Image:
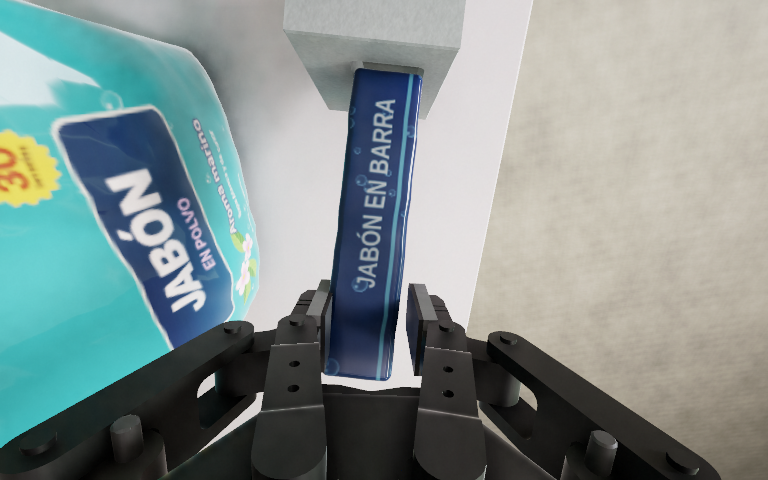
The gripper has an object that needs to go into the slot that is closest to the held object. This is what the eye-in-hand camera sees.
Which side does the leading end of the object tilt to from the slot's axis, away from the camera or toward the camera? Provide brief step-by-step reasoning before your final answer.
If it were straight, the object would be seen about 74° from end-on
It's seen about 68° from end-on
Its rear end leans 74 - 68 = 6° toward the camera, so its leading end points away from the camera
Final answer: Away

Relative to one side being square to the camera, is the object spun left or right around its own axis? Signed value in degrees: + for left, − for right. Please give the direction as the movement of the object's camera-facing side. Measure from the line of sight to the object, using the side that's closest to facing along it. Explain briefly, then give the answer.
Across its leading end, its midline runs from [358, 96] to [414, 103]
Square to the camera, that would run from [358, 96] to [414, 103]
So it's rolled about 0°
Final answer: 0

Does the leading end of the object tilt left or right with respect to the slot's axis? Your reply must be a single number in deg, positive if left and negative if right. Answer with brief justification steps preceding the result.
Leading end at [386, 99]
50 mm back along its center line: [375, 203]
If it were straight, that would be at [376, 204]
The difference has a component of 1.2 px left
At about 2.07 px/mm, that's 1.2 / 2.07 = 0.6 mm
Its rear end leans asin(0.6 / 50) = 1° that way, so its leading end points right
Final answer: -1

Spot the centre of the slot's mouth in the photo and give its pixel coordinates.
[387, 90]

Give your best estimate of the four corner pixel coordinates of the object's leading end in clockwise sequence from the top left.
[355, 63], [423, 72], [408, 124], [360, 119]

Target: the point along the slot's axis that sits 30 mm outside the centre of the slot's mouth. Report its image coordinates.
[380, 153]

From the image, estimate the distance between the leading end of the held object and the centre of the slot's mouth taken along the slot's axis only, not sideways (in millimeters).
5.0 mm

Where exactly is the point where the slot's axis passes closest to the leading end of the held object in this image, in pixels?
[385, 101]

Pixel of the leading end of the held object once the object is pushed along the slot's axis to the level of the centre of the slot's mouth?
[387, 89]
